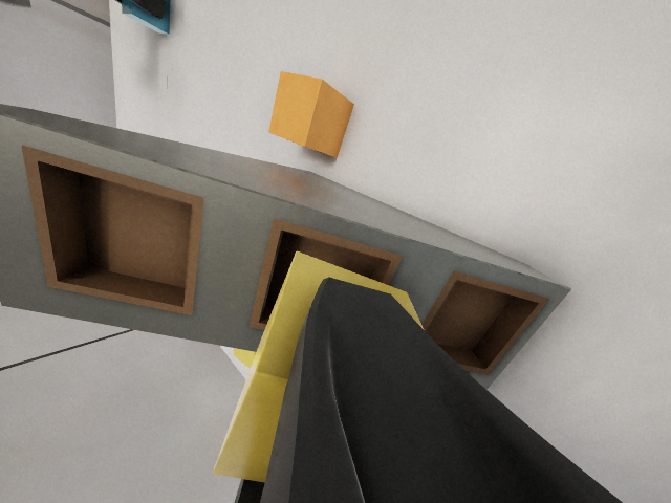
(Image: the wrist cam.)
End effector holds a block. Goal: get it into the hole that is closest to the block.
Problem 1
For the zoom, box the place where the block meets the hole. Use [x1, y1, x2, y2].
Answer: [160, 160, 430, 430]
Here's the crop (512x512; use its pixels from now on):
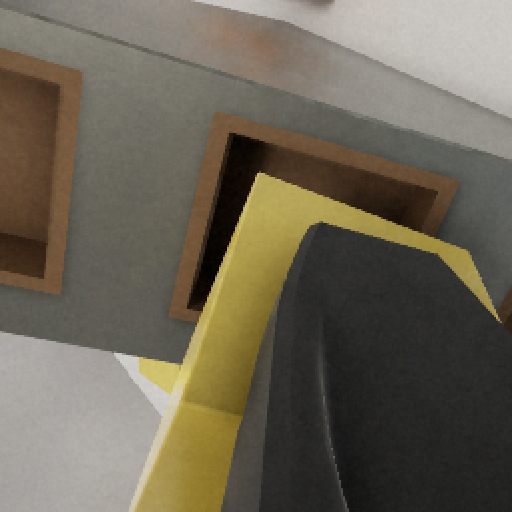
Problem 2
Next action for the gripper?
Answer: Tilt the block's rear end 3 degrees to the right and 4 degrees nearer to the camera, pivoting on its leading end. Turn it 5 degrees anticlockwise, as seen from its rear end. Move the block 3 mm to the left. Then guide it straight in.
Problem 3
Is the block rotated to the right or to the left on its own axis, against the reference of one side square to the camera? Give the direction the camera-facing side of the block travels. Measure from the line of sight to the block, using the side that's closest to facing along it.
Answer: Right
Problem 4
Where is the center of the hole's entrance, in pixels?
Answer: (307, 252)
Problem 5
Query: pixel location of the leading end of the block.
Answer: (323, 292)
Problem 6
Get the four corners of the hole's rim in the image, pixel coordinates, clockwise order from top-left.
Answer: (229, 132), (439, 191), (367, 345), (186, 308)
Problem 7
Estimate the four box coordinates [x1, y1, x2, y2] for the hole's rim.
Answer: [186, 132, 439, 345]
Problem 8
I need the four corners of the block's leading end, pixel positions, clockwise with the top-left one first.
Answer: (258, 171), (468, 250), (372, 382), (194, 330)
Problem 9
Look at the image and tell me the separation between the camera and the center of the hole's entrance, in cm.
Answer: 9.4 cm
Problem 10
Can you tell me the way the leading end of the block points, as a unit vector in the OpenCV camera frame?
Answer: [0.00, -0.46, 0.89]
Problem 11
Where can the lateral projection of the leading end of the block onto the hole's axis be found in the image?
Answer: (307, 291)
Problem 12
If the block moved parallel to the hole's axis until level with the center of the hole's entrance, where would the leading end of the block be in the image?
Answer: (321, 253)
